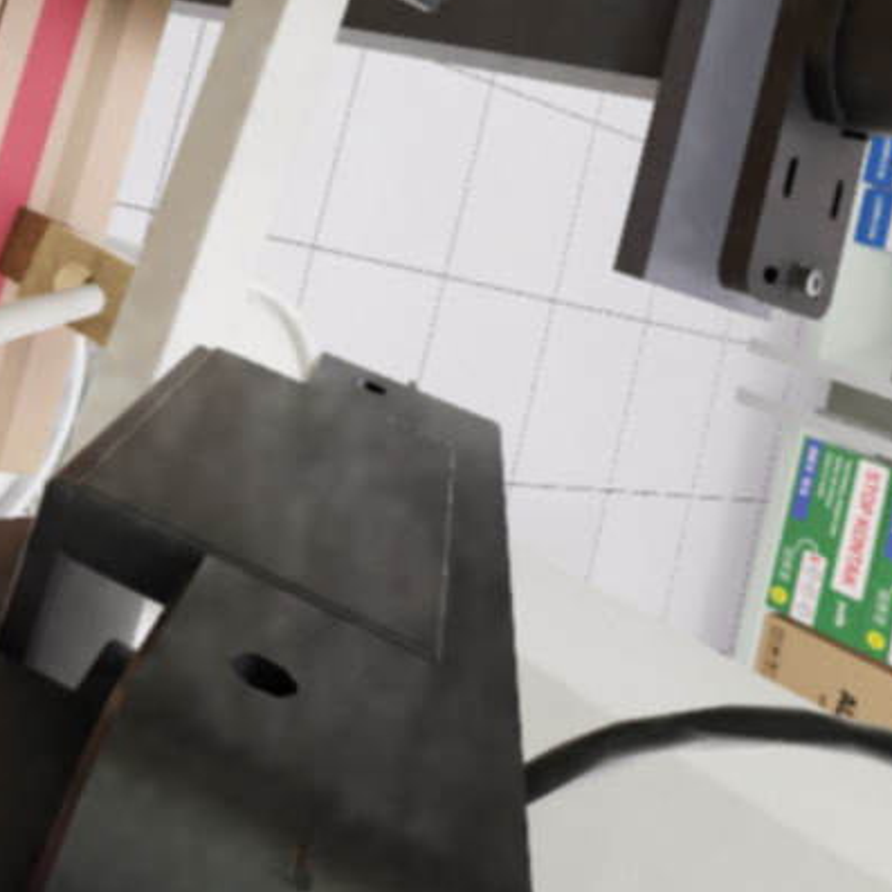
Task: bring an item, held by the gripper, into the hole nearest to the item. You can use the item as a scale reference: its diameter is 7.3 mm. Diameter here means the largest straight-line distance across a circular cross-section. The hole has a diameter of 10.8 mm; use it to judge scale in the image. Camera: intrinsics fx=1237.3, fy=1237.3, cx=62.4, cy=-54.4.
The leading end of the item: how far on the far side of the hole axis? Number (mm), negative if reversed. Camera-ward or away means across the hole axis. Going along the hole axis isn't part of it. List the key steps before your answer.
Leading end at [90, 299], hole at [73, 285]
Gap along the axis ≈ 5.9 mm
Pushed straight in, it lands at [100, 301]
Its miss has a component of 30.7 px to the near side
Scale that way ≈ 3.69 px/mm
Offset = 30.7 / 3.69 = 8.3 mm
So: -8.3
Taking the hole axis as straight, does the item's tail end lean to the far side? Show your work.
Leading end at [90, 299]
30 mm back along its center line: [35, 313]
If it were straight, that would be at [30, 282]
The difference has a component of 11.5 px to the near side
At about 4.05 px/mm, that's 11.5 / 4.05 = 2.8 mm
Its tail end leans asin(2.8 / 30) = 5° that way, so its leading end points to the far side
So: No
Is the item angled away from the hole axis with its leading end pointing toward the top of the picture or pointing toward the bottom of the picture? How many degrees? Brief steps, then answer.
Leading end at [90, 299]
30 mm back along its center line: [35, 313]
If it were straight, that would be at [30, 282]
The difference has a component of 29.0 px toward the bottom of the picture
At about 4.8 px/mm, that's 29.0 / 4.8 = 6.0 mm
Its tail end leans asin(6.0 / 30) = 12° that way, so its leading end points toward the top of the picture
So: Up, 12°
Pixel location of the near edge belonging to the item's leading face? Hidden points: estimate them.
[104, 302]
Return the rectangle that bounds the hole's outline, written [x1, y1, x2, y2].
[53, 262, 93, 308]
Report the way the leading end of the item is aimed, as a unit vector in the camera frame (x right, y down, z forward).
[0.41, 0.15, 0.90]
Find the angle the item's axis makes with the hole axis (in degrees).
13°
